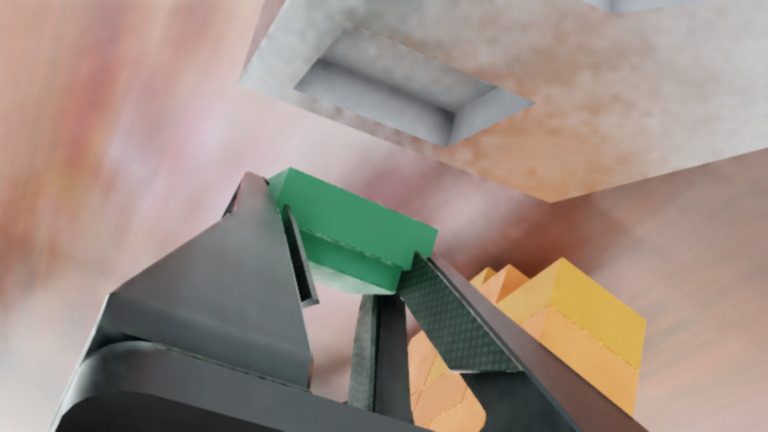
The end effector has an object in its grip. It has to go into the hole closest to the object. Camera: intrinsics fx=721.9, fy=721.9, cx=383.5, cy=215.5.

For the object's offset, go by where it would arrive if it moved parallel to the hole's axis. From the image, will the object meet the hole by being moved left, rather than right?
No
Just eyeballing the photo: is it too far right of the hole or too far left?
It's too far left.
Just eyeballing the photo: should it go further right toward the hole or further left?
It should go further right.
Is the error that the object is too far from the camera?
Yes
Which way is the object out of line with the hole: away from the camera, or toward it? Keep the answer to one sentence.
It is out of line away from the camera.
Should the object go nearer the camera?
Yes
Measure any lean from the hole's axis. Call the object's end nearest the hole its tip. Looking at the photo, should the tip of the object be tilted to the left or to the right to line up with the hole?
To the left.
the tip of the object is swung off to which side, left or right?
right
